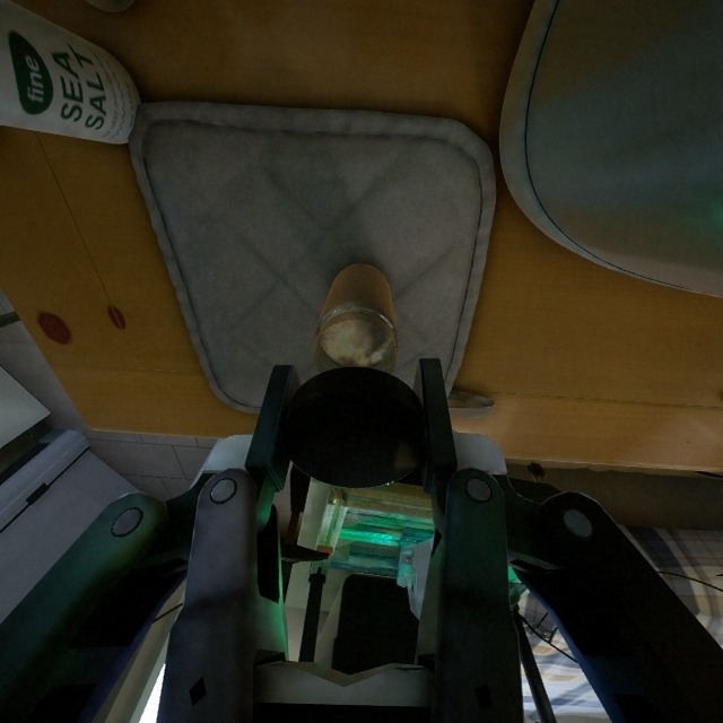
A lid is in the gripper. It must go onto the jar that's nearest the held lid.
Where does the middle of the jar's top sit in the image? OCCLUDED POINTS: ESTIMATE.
(355, 358)

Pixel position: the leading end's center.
(356, 420)

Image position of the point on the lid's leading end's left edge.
(289, 415)

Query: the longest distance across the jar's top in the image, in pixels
84

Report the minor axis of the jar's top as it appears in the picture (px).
72

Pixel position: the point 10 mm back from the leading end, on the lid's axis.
(354, 444)

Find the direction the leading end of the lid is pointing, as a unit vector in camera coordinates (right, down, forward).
[0.02, -0.56, 0.83]

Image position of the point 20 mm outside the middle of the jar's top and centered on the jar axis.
(352, 386)

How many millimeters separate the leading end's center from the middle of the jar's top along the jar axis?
35.2 mm

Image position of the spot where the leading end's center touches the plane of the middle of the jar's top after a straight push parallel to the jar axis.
(360, 363)

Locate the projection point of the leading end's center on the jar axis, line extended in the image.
(349, 414)

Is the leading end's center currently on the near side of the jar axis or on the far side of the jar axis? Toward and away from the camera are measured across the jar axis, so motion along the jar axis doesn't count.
far side

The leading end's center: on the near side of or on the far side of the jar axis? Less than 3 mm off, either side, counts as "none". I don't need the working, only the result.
none

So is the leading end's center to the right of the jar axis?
yes

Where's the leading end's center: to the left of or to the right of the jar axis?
right

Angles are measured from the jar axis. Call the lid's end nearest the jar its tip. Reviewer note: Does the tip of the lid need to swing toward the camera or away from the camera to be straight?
The tip needs to swing 3° away from the camera.

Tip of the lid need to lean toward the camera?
No
